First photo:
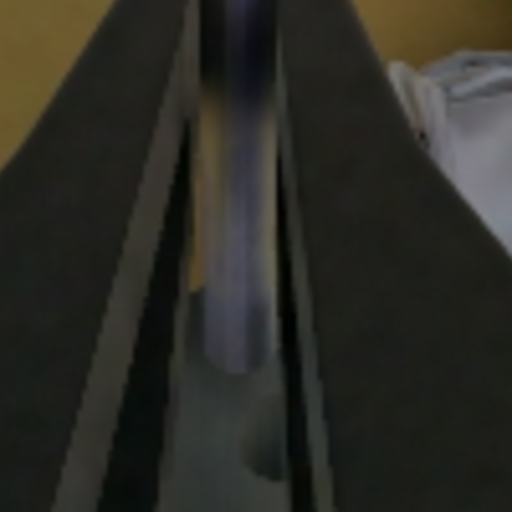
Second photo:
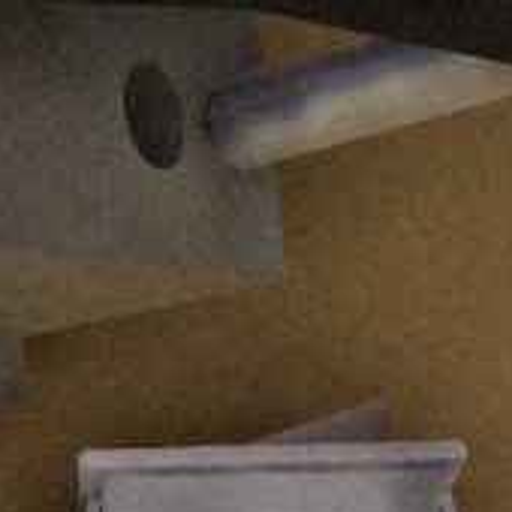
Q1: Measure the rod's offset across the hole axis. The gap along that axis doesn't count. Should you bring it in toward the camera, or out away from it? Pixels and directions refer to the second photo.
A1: In toward the camera

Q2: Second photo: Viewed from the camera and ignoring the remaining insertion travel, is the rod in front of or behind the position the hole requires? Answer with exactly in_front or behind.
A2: behind

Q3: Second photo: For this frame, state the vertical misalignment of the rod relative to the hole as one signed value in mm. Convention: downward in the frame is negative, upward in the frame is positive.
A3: -2.3 mm

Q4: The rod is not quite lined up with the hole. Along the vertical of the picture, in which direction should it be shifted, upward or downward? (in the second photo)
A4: Upward

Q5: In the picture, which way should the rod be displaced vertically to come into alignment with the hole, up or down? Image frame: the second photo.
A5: Up
